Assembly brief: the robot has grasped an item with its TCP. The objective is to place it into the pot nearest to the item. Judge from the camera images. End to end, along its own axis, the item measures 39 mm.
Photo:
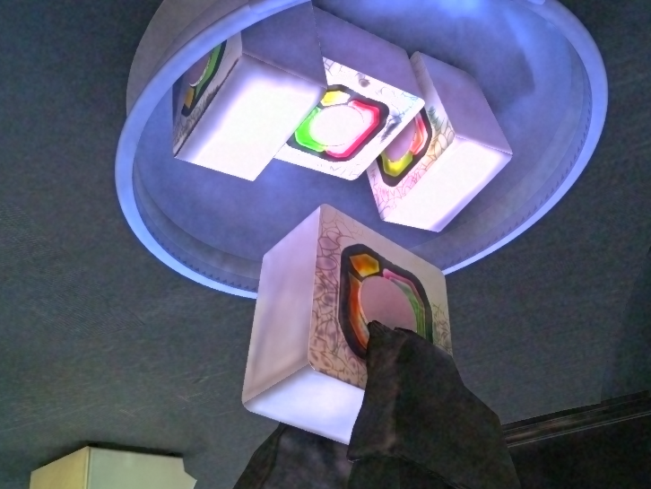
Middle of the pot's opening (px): [365, 189]
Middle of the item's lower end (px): [355, 261]
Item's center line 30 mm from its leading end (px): [352, 377]
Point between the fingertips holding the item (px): [357, 351]
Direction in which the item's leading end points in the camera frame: [0.04, -0.78, 0.63]
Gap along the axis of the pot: 21.5 mm
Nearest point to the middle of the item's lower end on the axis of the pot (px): [382, 259]
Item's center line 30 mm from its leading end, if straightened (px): [381, 382]
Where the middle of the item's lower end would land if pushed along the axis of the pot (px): [340, 189]
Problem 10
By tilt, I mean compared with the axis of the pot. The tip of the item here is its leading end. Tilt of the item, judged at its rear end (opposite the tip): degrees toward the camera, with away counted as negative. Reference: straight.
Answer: 9°
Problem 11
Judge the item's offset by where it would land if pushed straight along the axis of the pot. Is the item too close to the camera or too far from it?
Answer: Too close
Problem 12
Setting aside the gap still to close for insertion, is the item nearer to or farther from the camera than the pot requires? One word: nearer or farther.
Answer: nearer
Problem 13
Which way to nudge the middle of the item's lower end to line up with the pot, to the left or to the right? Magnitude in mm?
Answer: Right, 6.3 mm
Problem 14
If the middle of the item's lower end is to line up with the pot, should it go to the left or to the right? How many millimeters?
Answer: Right, 6.3 mm
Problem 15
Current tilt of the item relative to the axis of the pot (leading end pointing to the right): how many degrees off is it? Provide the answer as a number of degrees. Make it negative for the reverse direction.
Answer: 10
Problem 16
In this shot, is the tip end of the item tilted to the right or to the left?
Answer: It's tilted to the right.
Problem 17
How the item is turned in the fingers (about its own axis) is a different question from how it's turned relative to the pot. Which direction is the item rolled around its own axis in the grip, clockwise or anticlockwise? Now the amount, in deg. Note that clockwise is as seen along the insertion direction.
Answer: Clockwise, 1 deg
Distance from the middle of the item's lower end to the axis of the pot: 6.6 mm
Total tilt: 14 deg
